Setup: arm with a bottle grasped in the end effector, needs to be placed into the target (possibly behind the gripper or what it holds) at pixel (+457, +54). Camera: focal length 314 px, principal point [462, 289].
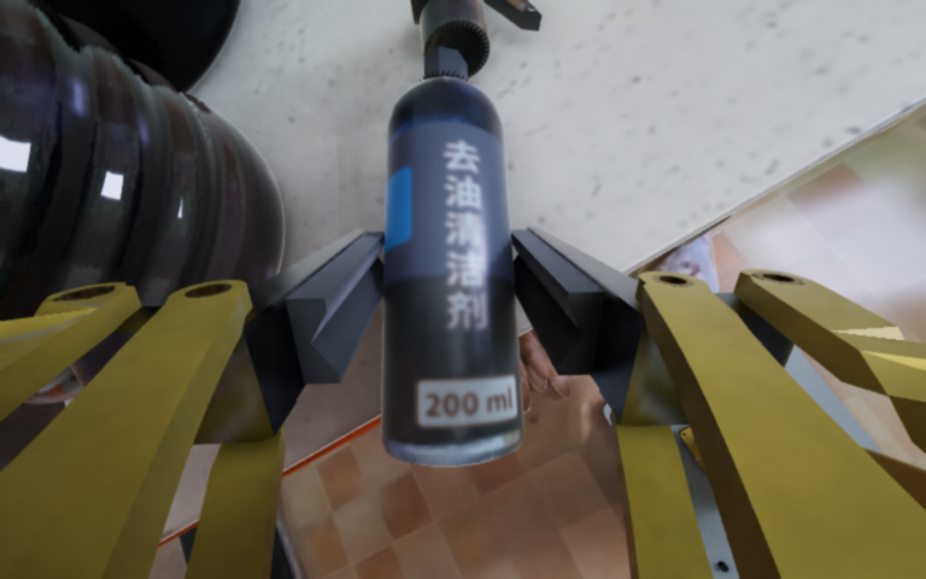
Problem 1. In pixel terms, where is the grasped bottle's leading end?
[444, 68]

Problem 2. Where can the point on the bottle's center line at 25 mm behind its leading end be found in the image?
[445, 116]

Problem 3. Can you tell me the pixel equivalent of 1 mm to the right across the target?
2.3

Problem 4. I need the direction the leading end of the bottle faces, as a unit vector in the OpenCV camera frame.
[-0.03, -0.98, 0.20]

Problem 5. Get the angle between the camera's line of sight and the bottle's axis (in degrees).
43.2°

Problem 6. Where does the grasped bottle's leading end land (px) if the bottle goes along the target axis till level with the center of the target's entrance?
[443, 62]

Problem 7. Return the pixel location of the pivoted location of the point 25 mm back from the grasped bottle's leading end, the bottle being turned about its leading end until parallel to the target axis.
[451, 117]

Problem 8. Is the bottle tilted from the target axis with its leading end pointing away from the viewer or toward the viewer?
Away

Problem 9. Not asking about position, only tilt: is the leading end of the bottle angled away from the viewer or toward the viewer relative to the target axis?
Away

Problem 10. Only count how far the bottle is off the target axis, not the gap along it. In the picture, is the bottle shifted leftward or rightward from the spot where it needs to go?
It's shifted leftward.

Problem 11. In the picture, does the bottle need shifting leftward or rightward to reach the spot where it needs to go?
It needs shifting rightward.

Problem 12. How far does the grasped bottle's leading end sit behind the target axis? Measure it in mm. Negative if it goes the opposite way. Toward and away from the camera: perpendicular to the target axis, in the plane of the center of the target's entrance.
+2.3

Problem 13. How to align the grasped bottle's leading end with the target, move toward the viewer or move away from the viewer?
Toward
